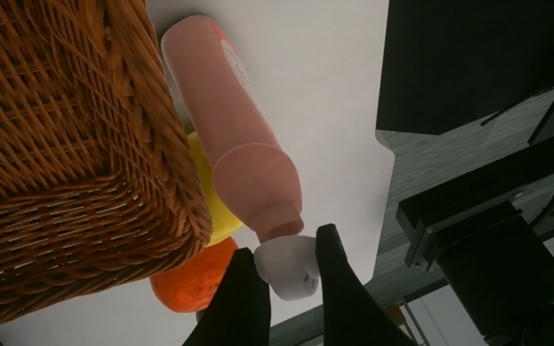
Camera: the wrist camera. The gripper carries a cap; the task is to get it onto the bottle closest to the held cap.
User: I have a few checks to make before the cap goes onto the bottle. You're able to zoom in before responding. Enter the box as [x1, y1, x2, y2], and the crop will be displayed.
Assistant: [210, 200, 340, 330]
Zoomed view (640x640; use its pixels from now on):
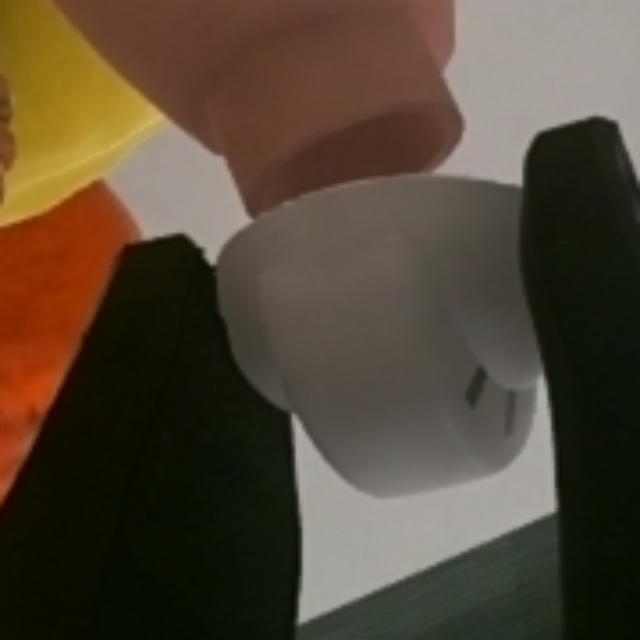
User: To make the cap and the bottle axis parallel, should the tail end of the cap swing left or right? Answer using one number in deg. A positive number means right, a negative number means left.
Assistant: +16
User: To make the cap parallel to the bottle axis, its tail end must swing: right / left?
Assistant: right
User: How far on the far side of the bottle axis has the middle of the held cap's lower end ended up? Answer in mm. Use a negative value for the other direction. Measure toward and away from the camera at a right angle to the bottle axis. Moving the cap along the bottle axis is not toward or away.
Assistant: +2
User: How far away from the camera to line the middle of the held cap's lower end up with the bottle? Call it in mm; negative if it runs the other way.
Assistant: -2
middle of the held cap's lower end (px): [392, 242]
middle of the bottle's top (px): [356, 166]
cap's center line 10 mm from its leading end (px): [407, 363]
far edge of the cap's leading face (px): [417, 302]
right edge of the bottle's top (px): [465, 118]
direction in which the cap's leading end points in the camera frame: [-0.10, -0.85, 0.52]
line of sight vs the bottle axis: 67°
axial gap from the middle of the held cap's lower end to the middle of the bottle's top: 6 mm
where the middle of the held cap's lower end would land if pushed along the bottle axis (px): [361, 173]
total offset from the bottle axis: 2 mm
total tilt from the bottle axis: 16°
